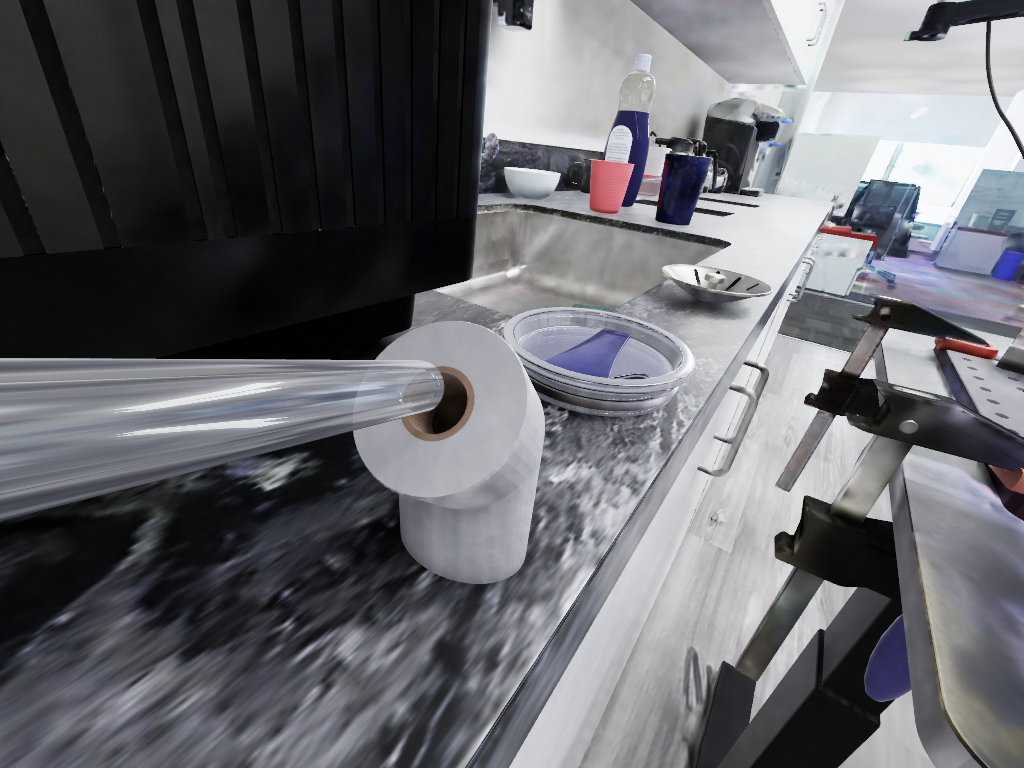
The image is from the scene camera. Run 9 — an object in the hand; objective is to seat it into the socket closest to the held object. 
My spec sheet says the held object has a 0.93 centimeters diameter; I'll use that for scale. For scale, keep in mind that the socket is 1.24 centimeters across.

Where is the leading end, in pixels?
[420, 386]
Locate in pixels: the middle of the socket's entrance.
[436, 402]
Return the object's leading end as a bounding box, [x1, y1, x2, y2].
[396, 360, 444, 412]
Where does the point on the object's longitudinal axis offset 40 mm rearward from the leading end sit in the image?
[213, 412]
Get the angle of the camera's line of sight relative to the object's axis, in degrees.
27 deg
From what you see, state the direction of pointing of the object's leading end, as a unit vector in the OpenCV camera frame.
[0.25, -0.05, 0.97]
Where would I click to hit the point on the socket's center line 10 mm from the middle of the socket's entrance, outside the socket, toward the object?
[414, 384]
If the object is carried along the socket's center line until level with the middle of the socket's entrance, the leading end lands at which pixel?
[435, 399]
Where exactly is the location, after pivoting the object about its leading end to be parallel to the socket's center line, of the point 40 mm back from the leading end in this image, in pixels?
[244, 237]
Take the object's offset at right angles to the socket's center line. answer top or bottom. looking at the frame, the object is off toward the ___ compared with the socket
top
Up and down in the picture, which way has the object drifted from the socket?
Up
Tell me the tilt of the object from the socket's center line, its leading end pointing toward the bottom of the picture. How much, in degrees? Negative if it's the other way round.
-23
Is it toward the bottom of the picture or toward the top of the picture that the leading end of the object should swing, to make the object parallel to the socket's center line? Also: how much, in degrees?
down, 23 deg
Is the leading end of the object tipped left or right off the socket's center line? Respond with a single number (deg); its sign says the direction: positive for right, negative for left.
3
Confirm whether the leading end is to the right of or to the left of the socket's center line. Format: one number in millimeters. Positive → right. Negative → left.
-0.3
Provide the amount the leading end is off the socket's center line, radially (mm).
0.7 mm
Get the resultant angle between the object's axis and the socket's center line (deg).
24 deg
